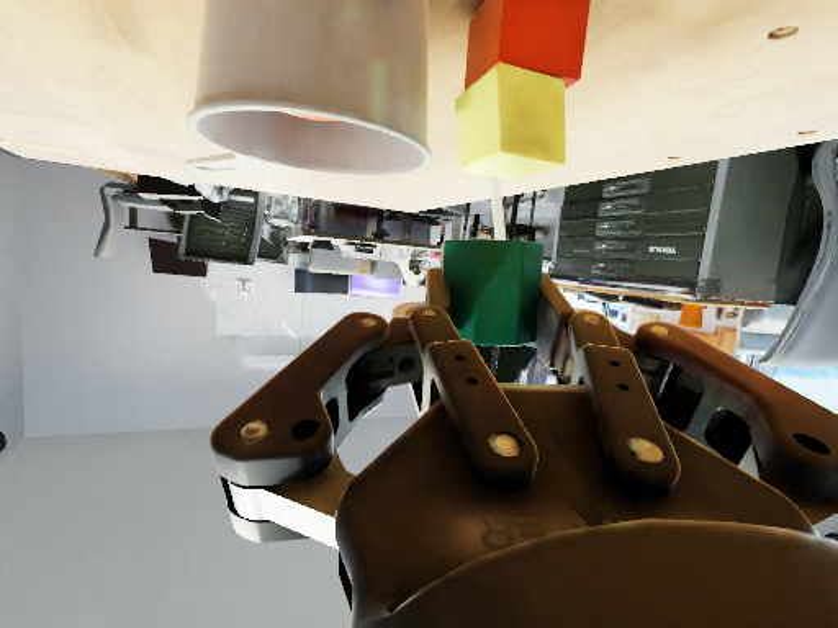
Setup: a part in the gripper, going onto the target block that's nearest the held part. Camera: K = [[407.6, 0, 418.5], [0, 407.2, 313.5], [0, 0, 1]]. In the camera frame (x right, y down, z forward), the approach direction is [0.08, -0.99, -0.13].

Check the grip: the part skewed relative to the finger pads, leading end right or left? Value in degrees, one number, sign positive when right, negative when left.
0
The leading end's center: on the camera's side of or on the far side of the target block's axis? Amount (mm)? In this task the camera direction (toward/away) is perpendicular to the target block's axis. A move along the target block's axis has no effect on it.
Can't tell exactly from this view: probably between 12.0 mm to the camera's side and 0.0 mm. I'd look again from closer, or from another side.
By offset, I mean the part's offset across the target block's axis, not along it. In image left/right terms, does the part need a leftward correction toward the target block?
No
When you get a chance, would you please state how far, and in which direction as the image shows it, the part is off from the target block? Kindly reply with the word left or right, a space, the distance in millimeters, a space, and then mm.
left 4.2 mm
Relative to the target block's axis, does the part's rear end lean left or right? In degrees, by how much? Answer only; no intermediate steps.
Right, 3°
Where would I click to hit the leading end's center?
(490, 243)
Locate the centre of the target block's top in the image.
(509, 169)
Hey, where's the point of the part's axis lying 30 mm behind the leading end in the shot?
(486, 319)
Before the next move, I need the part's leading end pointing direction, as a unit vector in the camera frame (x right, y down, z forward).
[0.03, -0.99, -0.10]
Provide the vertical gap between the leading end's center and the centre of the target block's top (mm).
29.5 mm
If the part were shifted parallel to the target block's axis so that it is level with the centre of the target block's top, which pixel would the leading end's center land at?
(498, 165)
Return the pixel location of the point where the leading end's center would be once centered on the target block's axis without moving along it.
(501, 244)
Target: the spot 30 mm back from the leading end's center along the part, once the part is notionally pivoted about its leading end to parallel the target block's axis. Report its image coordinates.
(482, 318)
